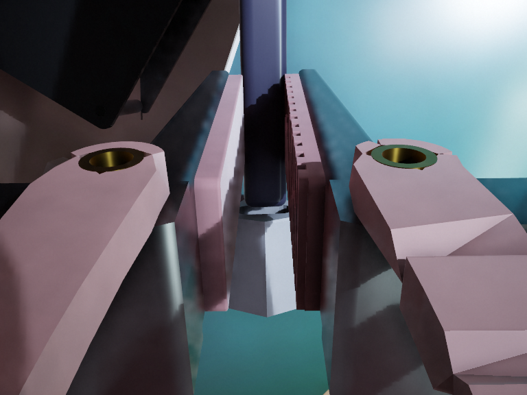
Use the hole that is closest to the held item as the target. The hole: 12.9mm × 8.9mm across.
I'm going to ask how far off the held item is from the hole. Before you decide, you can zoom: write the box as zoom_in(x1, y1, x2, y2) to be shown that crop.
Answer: zoom_in(170, 70, 340, 240)
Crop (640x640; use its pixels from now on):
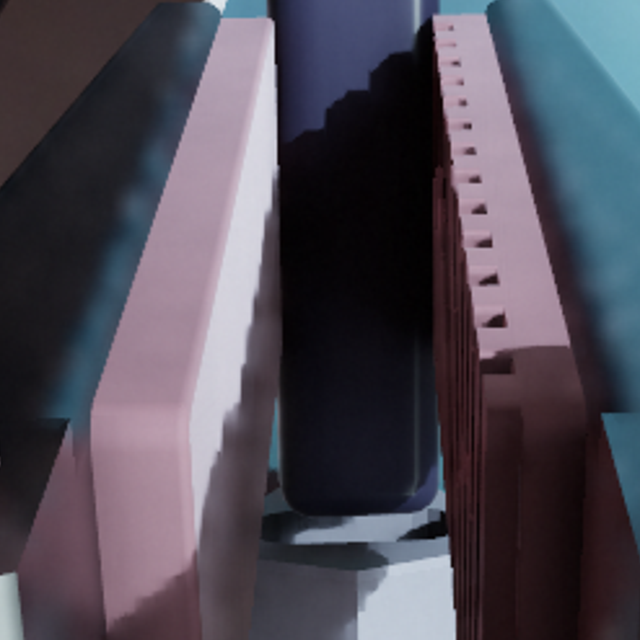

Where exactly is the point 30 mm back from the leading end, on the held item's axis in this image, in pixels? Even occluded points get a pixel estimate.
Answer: [353, 24]

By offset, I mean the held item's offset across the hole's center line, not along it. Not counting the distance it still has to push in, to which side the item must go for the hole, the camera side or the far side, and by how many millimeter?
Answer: To the far side, 2 mm.

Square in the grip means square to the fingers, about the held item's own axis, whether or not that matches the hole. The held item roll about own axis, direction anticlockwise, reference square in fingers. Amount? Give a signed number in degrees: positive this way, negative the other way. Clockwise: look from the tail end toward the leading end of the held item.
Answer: 7

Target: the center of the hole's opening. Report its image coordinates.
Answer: [355, 524]

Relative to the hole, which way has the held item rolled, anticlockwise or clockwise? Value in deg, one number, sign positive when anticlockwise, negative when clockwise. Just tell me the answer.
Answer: 5

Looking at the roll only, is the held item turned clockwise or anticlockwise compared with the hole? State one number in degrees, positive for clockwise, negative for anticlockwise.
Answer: -5

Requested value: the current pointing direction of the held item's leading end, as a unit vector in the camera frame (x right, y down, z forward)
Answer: [0.01, 0.96, 0.29]

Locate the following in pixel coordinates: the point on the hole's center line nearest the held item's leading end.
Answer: [354, 501]

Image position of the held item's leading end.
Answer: [359, 509]

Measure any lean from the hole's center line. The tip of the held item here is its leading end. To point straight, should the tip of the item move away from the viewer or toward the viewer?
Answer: toward

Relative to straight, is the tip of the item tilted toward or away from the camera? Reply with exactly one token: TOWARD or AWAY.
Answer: AWAY

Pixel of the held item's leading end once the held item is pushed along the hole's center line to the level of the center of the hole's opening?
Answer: [359, 533]

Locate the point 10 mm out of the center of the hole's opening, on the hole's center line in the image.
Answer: [351, 372]
